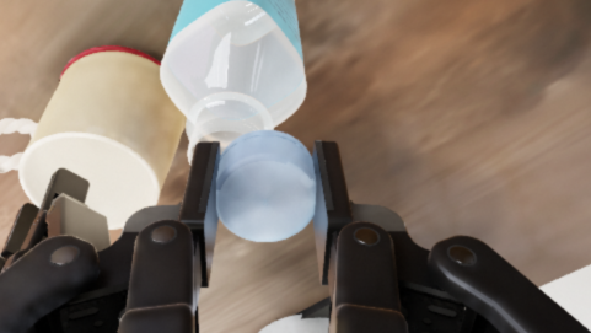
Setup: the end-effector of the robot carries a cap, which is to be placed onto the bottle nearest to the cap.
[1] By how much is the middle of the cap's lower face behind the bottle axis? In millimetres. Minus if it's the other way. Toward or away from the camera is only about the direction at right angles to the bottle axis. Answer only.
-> -4.8
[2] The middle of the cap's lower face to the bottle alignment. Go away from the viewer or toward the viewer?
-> away
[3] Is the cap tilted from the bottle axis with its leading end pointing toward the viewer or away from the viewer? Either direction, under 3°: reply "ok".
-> away
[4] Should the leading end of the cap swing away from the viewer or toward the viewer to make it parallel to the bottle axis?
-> toward
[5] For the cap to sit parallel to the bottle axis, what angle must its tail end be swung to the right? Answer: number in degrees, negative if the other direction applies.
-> 1
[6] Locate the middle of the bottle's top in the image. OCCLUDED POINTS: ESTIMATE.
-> (227, 158)
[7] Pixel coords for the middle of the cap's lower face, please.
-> (265, 173)
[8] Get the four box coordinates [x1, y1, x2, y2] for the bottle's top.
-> [187, 127, 266, 187]
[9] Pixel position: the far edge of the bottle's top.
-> (226, 187)
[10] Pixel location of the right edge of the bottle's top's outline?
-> (266, 160)
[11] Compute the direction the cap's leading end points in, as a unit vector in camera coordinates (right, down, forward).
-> [-0.04, -0.40, 0.92]
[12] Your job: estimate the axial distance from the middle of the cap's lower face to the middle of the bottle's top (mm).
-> 11.3 mm
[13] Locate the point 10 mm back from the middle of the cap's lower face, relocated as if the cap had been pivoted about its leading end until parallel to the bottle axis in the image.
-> (265, 196)
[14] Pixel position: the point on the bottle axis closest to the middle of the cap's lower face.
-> (224, 182)
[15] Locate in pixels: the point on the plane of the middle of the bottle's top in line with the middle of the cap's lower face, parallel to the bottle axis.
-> (265, 149)
